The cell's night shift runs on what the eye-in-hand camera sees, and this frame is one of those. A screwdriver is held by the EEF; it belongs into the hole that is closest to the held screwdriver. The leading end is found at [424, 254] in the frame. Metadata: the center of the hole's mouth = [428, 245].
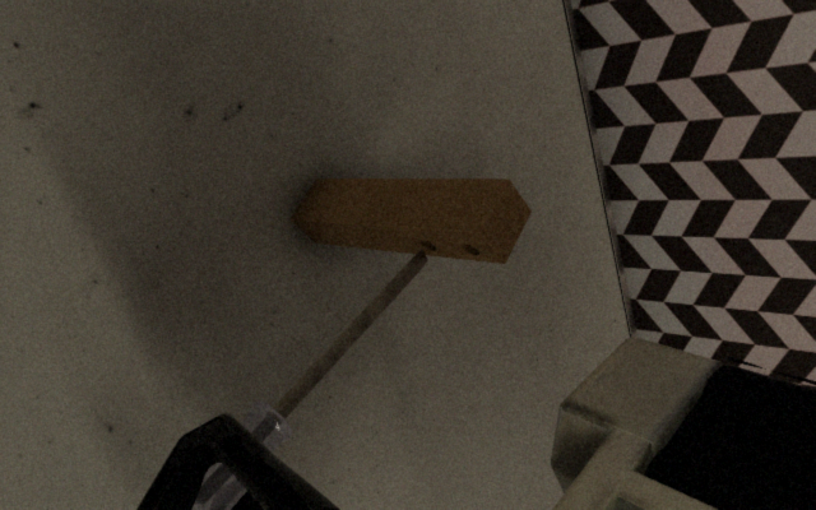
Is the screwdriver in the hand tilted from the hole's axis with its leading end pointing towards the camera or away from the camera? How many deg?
Away, 11°

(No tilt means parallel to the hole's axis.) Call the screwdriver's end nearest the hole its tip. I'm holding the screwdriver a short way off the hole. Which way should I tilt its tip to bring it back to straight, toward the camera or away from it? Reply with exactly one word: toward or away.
toward

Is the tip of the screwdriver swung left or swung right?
It's swung right.

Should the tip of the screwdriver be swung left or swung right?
It should be swung left.

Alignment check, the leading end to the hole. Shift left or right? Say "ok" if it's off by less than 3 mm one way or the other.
ok

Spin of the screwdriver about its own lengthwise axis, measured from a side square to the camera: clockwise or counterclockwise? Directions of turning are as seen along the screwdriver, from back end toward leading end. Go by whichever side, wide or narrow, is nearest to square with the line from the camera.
Clockwise

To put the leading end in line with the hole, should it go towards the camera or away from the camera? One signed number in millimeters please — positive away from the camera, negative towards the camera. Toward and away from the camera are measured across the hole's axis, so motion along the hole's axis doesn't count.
-0.1

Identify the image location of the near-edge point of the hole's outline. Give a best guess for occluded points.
[430, 242]

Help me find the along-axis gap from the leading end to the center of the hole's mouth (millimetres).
3.3 mm

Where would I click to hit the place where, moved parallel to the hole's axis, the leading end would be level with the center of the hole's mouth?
[429, 246]
